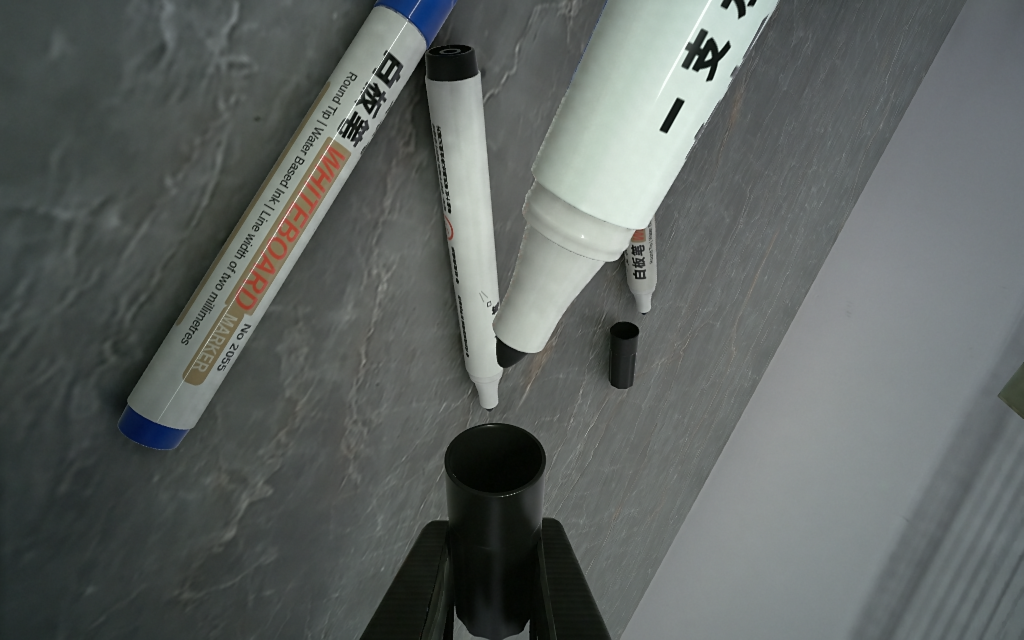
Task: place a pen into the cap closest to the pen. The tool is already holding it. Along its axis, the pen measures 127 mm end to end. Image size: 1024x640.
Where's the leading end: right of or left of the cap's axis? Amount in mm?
Right, 1 mm
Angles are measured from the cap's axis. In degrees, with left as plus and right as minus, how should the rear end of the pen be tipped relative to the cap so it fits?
+23°
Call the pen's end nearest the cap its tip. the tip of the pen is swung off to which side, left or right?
left
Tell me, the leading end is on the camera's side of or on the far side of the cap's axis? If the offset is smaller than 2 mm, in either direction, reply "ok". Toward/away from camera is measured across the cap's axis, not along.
ok
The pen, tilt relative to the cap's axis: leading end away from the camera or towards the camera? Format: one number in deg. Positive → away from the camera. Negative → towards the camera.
-1
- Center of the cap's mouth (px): [495, 456]
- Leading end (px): [502, 366]
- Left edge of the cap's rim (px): [450, 456]
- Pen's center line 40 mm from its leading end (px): [669, 40]
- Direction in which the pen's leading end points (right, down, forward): [-0.40, 0.79, 0.46]
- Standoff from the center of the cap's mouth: 15 mm
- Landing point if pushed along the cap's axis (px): [501, 455]
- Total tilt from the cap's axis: 23°
